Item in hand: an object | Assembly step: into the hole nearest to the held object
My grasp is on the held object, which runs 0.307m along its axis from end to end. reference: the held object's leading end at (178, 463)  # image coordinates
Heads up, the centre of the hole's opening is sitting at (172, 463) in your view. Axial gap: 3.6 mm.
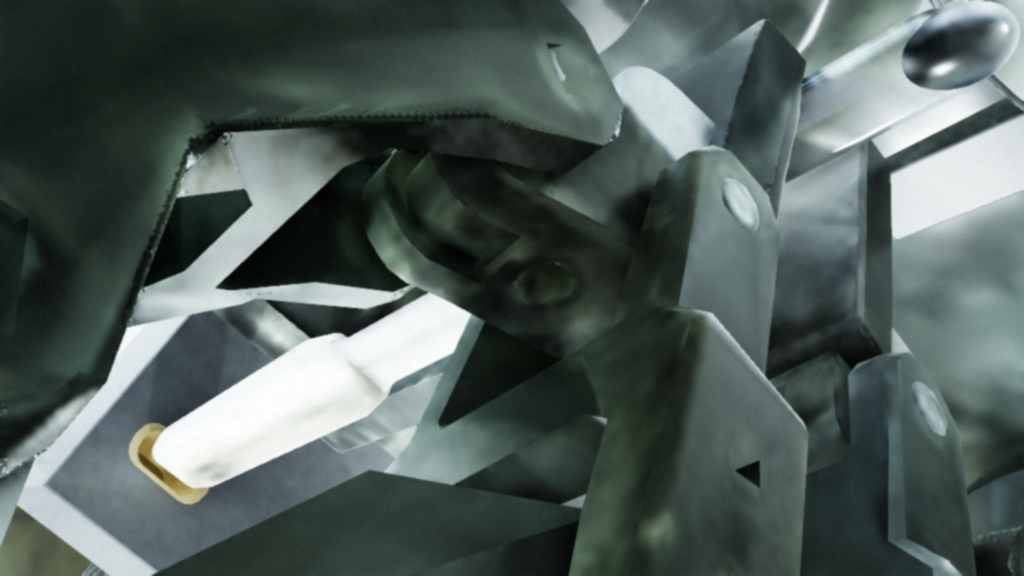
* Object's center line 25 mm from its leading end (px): (215, 443)
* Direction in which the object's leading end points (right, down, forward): [-0.61, 0.33, 0.72]
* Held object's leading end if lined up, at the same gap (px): (177, 462)
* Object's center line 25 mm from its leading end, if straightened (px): (223, 457)
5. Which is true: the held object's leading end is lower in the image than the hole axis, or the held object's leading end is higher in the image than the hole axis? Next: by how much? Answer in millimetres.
0.2 mm lower
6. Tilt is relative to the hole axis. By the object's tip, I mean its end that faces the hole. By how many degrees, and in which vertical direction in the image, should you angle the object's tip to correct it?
9° up
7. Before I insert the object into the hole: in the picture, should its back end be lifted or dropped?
Dropped
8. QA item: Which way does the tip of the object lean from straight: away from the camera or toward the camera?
The tip leans 4° away from the camera.
